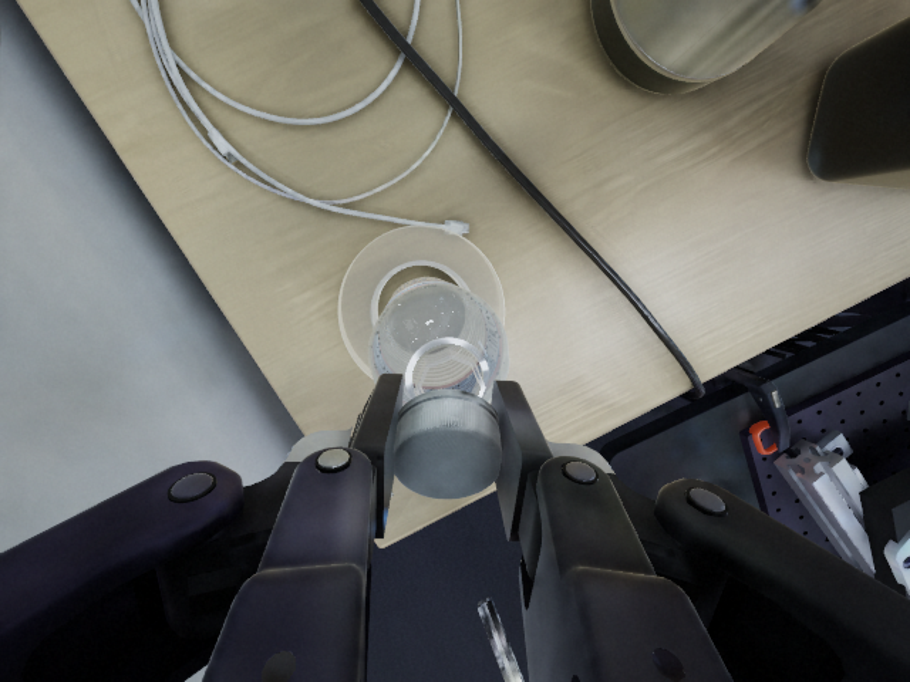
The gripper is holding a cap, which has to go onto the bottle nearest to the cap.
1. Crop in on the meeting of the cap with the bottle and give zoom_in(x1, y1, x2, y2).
zoom_in(340, 350, 520, 530)
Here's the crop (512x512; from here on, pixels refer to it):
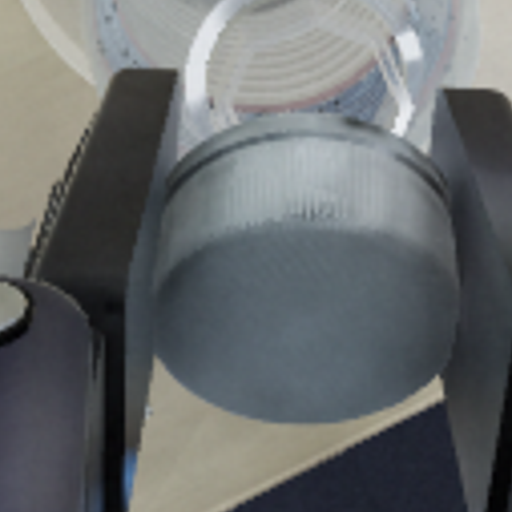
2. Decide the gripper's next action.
Tilt the cap's rear end 10 deg right and 19 deg closer to the camera, pivoting on its leading end. Shift the cap 4 mm right and 2 mm closer to the camera. Then slide it straight on.
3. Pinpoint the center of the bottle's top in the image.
[315, 111]
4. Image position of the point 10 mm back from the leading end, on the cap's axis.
[305, 312]
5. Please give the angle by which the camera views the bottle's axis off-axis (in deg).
20 deg
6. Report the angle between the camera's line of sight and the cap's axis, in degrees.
46 deg
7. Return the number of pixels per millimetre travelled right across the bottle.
8.5
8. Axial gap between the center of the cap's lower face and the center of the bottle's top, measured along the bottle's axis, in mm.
24 mm
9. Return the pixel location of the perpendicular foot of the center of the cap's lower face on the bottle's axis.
[343, 194]
